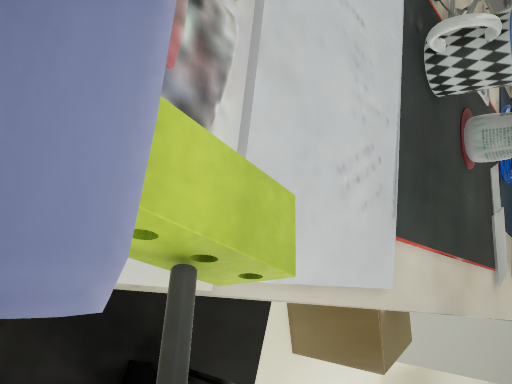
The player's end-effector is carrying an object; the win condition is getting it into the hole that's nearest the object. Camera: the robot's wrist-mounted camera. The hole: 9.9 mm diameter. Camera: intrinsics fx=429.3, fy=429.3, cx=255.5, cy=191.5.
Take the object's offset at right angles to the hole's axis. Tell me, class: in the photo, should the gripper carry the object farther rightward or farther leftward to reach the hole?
It should carry it farther rightward.
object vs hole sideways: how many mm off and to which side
6.3 mm, left
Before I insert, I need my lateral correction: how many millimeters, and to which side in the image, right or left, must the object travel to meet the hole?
6.3 mm, right
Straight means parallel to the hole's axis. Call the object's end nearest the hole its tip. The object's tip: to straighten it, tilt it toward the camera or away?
Toward, by 12°.
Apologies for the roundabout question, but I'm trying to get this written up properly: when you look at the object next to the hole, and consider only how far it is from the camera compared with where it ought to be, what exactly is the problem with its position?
It's too far from the camera
